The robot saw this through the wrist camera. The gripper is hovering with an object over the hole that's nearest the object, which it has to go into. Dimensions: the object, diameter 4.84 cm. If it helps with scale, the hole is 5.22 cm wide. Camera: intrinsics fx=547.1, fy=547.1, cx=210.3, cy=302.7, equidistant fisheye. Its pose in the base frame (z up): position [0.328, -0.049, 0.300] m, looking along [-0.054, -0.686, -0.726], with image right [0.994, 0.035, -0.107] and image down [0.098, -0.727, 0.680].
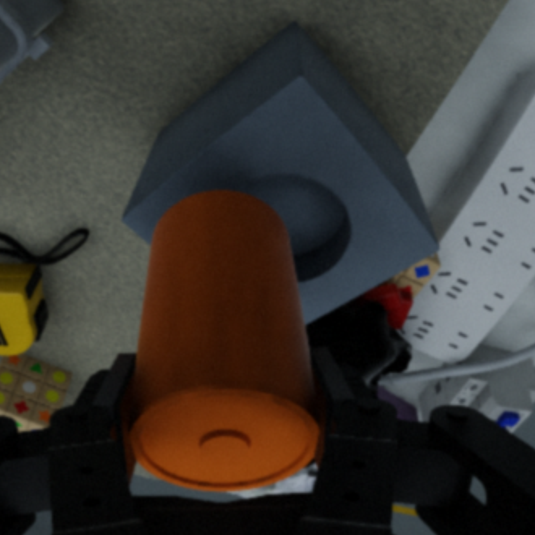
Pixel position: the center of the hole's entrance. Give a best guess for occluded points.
(283, 233)

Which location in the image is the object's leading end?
(220, 248)

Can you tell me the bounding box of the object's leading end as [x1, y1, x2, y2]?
[151, 188, 289, 299]

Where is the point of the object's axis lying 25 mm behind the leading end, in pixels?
(221, 295)

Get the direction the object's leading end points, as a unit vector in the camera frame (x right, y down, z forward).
[0.00, -0.68, 0.73]

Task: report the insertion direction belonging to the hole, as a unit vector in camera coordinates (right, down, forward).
[0.11, -0.68, 0.73]

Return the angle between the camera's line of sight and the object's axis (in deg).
37

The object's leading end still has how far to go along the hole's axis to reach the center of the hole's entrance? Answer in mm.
21.6 mm

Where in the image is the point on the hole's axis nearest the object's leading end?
(283, 268)

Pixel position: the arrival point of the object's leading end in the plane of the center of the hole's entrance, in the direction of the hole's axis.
(225, 214)

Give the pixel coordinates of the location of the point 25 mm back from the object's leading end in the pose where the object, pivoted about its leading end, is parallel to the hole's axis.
(213, 296)

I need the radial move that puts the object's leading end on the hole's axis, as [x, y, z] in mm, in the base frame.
[22.8, -6.3, 0.0]

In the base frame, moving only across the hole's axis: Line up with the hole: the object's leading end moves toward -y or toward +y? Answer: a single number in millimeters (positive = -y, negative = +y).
6.3

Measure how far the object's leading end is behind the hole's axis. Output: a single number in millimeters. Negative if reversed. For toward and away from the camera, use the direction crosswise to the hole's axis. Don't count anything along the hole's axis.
-6.8

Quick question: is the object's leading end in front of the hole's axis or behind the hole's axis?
in front

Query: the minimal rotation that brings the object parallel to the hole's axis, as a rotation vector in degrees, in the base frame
[1, -6, 0]

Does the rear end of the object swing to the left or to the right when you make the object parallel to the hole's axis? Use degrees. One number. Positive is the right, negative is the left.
-6

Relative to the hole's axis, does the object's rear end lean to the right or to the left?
right
